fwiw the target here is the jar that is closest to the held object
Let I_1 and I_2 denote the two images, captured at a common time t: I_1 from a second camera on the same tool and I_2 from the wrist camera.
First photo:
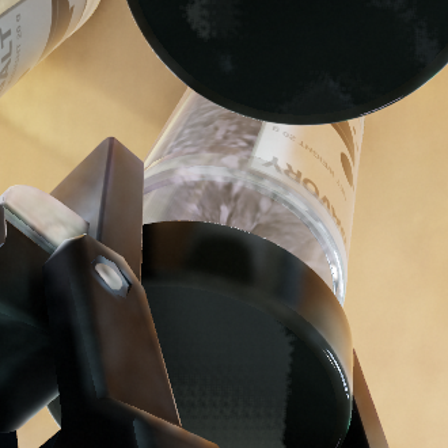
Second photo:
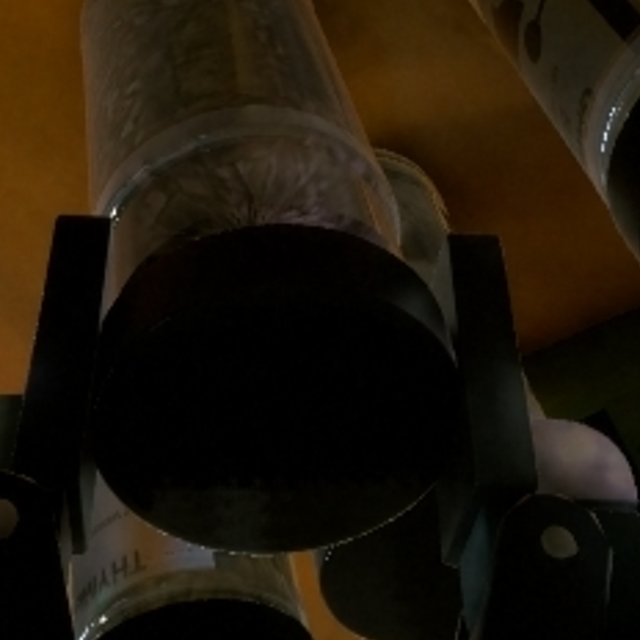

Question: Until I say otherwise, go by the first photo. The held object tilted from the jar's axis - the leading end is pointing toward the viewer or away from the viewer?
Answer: toward
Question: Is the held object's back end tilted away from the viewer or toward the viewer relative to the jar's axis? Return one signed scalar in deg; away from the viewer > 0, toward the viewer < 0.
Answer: 2.9
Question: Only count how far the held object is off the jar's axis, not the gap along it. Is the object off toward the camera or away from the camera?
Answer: toward the camera
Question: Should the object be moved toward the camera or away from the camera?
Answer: away from the camera
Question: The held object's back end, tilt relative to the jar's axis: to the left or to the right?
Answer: right
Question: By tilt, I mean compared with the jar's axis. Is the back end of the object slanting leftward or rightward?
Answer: It slants rightward.
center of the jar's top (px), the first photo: [214, 282]
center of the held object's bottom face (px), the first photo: [200, 341]
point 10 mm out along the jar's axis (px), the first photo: [202, 317]
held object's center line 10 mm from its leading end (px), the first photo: [188, 389]
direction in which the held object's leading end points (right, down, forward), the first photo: [0.21, -0.55, 0.81]
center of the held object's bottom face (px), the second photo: [272, 365]
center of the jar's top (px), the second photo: [250, 262]
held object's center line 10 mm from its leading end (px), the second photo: [278, 422]
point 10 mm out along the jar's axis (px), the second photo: [261, 309]
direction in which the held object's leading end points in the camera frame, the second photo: [-0.08, -0.55, 0.83]
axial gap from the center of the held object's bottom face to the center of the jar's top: 18.0 mm
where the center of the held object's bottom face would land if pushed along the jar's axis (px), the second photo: [252, 275]
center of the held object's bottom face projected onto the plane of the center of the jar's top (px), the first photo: [222, 274]
